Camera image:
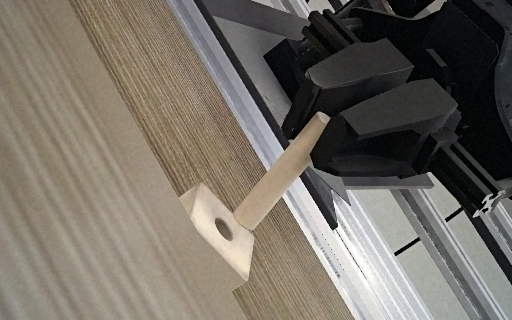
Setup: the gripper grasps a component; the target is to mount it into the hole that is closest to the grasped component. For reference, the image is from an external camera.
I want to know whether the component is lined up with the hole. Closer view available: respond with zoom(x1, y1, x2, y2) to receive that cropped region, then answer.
zoom(160, 140, 320, 300)
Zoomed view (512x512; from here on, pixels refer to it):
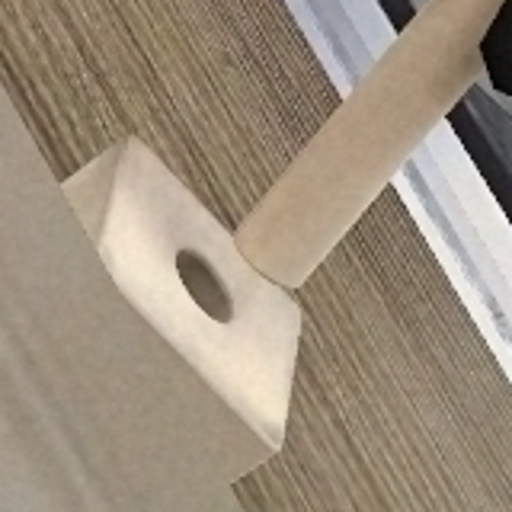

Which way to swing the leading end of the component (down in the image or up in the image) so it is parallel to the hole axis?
up

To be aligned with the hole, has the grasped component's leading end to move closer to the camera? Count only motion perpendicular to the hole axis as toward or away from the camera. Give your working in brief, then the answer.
Leading end at [265, 261], hole at [206, 284]
Gap along the axis ≈ 8.1 mm
Pushed straight in, it lands at [210, 300]
Its miss has a component of 6.2 px closer to the camera
Scale that way ≈ 3.75 px/mm
Offset = 6.2 / 3.75 = 1.7 mm
Answer: no
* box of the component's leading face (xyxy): [231, 231, 299, 291]
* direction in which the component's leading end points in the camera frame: [-0.61, 0.73, 0.32]
